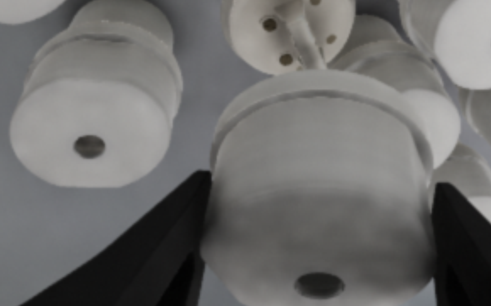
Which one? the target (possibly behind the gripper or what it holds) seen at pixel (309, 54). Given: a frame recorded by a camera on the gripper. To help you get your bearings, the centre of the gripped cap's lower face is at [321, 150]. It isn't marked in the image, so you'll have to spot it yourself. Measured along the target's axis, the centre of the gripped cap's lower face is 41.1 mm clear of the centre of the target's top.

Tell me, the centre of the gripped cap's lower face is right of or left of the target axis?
Left
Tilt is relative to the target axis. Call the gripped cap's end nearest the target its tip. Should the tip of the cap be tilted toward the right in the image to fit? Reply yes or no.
no
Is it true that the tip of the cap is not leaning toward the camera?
No
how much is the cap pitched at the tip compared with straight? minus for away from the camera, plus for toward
+3°
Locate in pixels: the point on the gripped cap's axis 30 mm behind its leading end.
[319, 279]
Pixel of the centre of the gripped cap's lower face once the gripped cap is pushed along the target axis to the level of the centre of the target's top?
[295, 55]
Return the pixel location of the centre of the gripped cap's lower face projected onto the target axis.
[339, 147]
